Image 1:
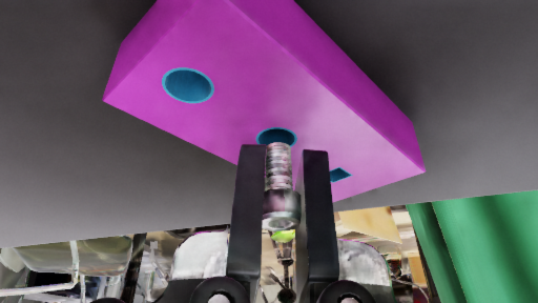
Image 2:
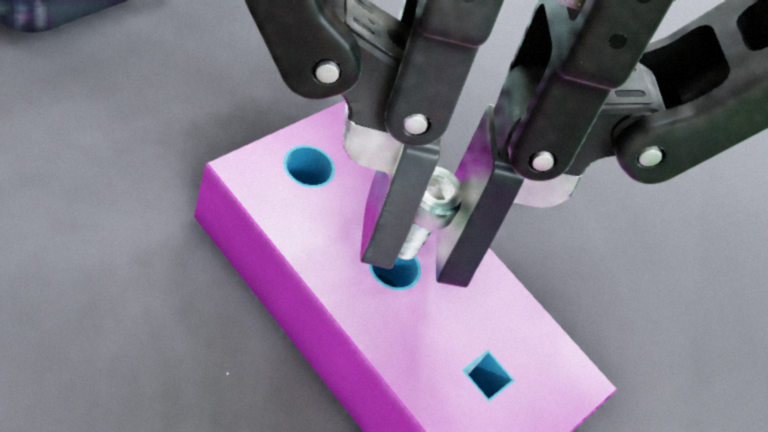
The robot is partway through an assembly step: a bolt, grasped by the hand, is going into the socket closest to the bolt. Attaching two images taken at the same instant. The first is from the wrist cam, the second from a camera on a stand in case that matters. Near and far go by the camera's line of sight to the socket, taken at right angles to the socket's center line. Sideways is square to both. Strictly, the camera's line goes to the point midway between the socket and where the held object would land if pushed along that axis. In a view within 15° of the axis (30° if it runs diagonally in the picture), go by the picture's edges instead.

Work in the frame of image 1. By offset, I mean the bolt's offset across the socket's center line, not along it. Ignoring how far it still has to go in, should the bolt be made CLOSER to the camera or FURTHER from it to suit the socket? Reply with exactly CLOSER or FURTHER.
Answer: FURTHER
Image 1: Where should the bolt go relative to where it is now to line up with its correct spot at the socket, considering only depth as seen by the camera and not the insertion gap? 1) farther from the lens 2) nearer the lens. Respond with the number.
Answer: 1
